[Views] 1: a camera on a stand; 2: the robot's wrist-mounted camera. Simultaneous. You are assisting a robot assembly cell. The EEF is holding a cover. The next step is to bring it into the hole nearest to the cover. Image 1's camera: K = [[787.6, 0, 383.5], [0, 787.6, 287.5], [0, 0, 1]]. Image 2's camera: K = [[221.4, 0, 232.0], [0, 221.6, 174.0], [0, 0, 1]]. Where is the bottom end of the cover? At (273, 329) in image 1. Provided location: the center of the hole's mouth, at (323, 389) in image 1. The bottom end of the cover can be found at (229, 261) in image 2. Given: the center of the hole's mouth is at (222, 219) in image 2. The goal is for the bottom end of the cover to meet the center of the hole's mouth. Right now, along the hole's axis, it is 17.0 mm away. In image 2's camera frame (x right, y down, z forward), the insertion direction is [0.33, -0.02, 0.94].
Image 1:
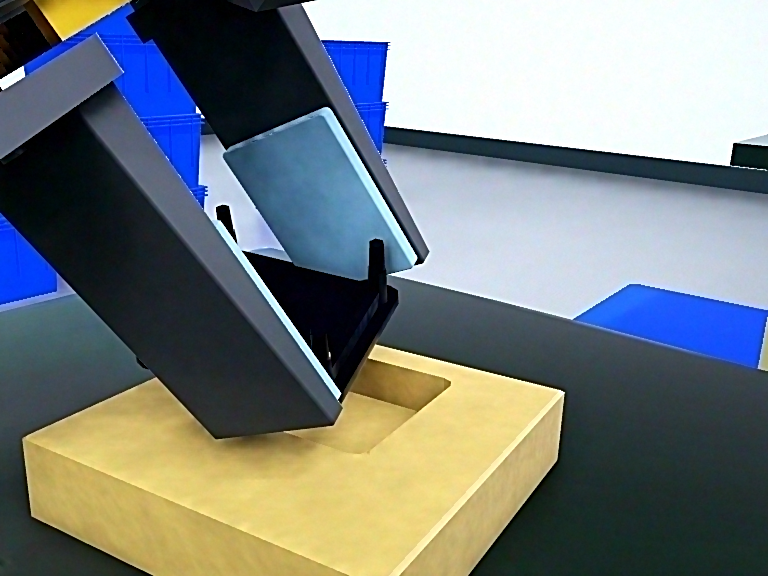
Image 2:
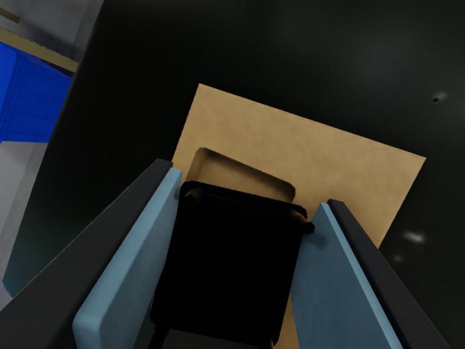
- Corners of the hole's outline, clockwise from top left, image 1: (179, 397), (296, 339), (457, 381), (361, 457)
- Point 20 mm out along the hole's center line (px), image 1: (324, 305)
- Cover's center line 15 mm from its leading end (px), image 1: (266, 273)
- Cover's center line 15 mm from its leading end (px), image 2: (231, 286)
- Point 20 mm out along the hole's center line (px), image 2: (198, 232)
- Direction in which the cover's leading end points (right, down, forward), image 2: [-0.04, 0.00, 1.00]
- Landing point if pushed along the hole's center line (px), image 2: (244, 244)
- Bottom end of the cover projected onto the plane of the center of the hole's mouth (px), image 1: (274, 402)
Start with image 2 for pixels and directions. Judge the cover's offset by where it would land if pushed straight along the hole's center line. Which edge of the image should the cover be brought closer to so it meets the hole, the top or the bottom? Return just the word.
top
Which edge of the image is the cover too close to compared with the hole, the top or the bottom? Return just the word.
bottom
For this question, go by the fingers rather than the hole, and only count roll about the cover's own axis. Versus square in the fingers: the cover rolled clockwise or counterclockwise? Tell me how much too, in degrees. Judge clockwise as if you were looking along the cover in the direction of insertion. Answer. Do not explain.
Clockwise, 1°
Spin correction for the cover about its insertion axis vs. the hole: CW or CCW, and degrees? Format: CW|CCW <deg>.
CW 9
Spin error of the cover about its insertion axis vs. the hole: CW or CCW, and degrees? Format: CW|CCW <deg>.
CCW 9
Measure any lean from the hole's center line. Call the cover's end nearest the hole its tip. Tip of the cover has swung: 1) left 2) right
1
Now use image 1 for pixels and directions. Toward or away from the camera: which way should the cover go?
Away from the camera
